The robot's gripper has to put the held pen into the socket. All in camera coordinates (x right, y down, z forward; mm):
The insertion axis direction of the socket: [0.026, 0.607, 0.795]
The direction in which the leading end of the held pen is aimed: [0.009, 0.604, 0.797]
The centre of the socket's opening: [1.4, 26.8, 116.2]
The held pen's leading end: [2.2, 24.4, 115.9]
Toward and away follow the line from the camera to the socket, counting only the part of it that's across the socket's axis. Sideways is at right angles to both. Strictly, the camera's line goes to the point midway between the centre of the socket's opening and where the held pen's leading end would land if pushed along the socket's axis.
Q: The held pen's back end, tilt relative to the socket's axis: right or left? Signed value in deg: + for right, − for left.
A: 1

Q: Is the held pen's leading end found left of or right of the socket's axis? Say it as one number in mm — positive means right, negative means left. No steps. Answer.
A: 0.8

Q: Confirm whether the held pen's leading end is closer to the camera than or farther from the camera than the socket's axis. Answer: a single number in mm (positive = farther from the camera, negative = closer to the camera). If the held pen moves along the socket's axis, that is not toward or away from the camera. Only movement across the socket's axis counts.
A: 1.7
